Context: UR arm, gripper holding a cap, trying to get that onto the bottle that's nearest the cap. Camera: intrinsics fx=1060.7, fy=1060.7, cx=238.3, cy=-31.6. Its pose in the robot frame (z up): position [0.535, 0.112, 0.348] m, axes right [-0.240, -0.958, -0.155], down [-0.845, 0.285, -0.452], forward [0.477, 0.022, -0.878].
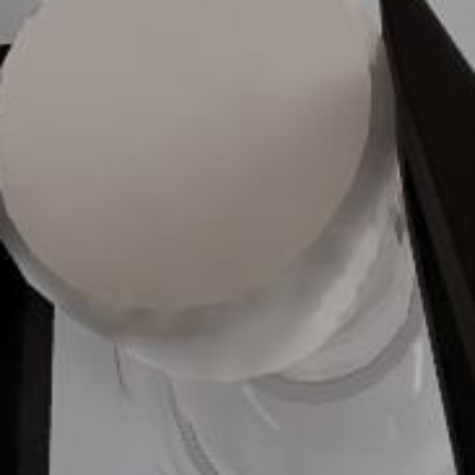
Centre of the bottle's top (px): (295, 232)
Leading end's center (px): (228, 194)
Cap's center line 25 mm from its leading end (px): (186, 121)
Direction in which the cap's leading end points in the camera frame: [0.14, 0.44, 0.89]
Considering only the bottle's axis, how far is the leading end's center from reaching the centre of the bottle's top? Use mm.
Unclear when looking along the axis: roughly 30 to 46 mm. A side view would help.
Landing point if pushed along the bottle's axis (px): (269, 261)
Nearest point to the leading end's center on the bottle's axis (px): (261, 158)
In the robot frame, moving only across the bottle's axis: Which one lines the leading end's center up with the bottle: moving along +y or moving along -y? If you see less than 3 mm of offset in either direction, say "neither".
-y
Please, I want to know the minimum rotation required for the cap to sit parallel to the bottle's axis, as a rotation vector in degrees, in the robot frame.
[-1, 1, 0]
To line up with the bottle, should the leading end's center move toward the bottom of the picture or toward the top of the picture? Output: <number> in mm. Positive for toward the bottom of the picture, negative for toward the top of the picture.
-3.8
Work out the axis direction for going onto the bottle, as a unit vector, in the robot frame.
[0.00, 0.00, -1.00]
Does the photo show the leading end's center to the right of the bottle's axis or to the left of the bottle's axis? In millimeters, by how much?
Left, 3.6 mm
